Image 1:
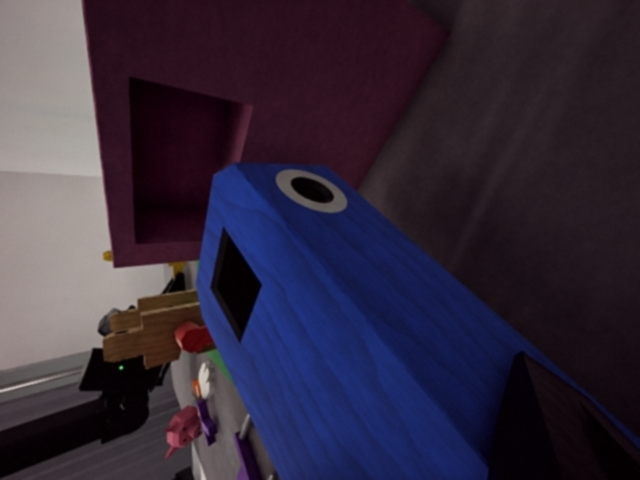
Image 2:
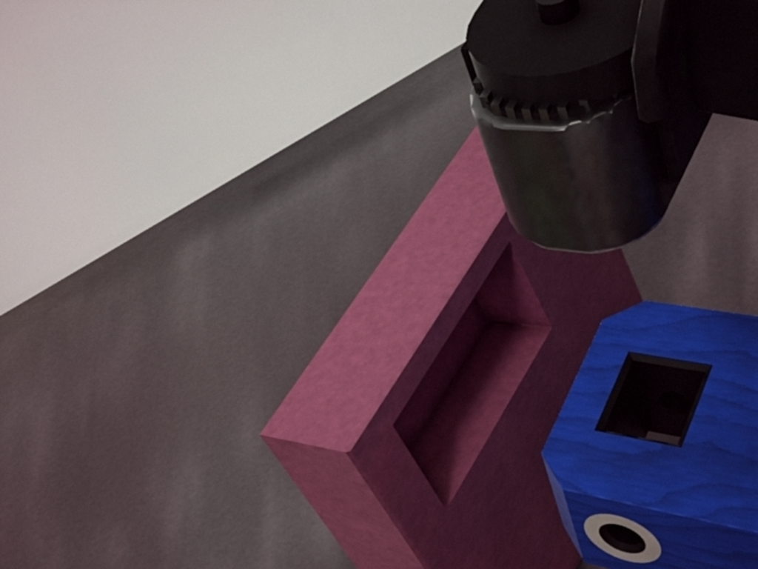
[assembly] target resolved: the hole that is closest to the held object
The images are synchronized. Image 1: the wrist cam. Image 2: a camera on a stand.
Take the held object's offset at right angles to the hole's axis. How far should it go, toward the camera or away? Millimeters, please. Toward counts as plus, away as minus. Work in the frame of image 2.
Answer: +10.8 mm

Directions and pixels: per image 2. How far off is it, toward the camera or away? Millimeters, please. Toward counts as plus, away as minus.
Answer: -10.8 mm

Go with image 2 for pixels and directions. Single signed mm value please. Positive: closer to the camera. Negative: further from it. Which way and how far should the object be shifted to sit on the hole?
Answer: 10.8

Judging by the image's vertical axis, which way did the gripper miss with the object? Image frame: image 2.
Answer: Down

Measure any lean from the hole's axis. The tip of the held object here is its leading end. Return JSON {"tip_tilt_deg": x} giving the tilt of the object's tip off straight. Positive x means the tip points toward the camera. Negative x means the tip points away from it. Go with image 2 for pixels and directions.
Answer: {"tip_tilt_deg": 10}

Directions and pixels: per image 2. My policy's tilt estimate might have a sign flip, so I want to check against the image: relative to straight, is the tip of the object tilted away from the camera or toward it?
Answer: The tip is tilted toward the camera.

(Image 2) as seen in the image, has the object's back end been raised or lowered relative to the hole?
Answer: it's been lowered.

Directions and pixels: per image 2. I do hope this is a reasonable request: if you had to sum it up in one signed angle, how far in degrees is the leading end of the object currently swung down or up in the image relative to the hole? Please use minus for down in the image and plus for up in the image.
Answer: +2°
